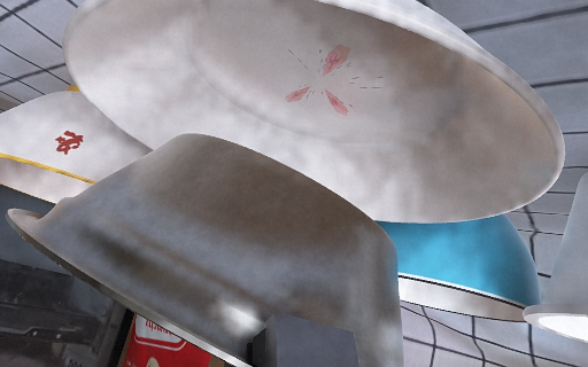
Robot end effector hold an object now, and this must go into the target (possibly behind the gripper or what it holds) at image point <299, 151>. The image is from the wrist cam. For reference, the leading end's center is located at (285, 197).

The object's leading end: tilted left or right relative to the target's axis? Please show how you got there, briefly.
Leading end at (285, 197)
50 mm back along its center line: (228, 305)
If it were straight, that would be at (254, 315)
The difference has a component of 27.8 px left
At about 2.52 px/mm, that's 27.8 / 2.52 = 11.0 mm
Its tail end leans asin(11.0 / 50) = 13° that way, so its leading end points right
Final answer: Right
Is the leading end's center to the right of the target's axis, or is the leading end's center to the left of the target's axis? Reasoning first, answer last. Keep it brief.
Leading end at (285, 197), target at (299, 151)
Gap along the axis ≈ 18.2 mm
Pushed straight in, it lands at (296, 158)
Its miss has a component of 1.9 px left
Scale that way ≈ 2.33 px/mm
Offset = 1.9 / 2.33 = 0.8 mm
Final answer: Left
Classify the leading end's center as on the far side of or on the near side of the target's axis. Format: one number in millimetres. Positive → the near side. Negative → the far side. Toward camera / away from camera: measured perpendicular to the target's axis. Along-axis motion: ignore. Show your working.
Leading end at (285, 197), target at (299, 151)
Gap along the axis ≈ 18.2 mm
Pushed straight in, it lands at (296, 158)
Its miss has a component of 7.4 px to the far side
Scale that way ≈ 0.81 px/mm
Offset = 7.4 / 0.81 = 9.1 mm
Final answer: -9.1
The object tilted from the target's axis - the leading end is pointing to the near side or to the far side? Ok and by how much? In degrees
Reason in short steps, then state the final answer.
If it were straight, the object would be seen about 75° from end-on
It's seen about 79° from end-on
Its tail end leans 79 - 75 = 4° to the far side, so its leading end points to the near side
Final answer: Near side, 4°
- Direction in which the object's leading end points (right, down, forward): [0.46, -0.86, 0.23]
